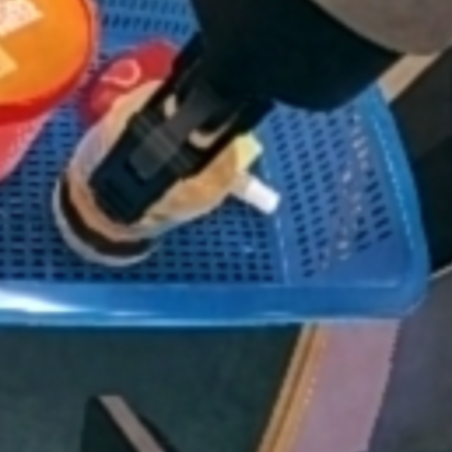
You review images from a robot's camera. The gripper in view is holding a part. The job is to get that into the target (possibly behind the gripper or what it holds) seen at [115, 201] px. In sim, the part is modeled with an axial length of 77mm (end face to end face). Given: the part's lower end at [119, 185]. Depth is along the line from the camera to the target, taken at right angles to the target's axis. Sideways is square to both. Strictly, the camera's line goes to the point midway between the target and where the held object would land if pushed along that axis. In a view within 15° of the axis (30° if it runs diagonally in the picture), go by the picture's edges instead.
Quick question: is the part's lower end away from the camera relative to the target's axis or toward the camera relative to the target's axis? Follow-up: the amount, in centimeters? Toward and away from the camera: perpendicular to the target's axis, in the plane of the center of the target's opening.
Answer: Unclear from this view: somewhere between 0.60 cm toward and 0.50 cm away. I'd look again from closer, or from another side.

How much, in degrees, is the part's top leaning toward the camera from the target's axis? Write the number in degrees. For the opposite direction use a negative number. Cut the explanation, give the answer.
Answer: +2

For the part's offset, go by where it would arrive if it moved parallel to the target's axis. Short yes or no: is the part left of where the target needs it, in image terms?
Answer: Yes

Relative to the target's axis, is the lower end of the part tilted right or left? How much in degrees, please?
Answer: Left, 11 degrees
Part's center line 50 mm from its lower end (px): [162, 156]
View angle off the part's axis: 32 degrees

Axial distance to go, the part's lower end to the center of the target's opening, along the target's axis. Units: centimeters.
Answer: Unclear from this far: roughly 0.00 to 3.70 cm. A closer look would settle it.
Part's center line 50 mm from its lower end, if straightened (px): [149, 141]
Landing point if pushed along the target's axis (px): [112, 196]
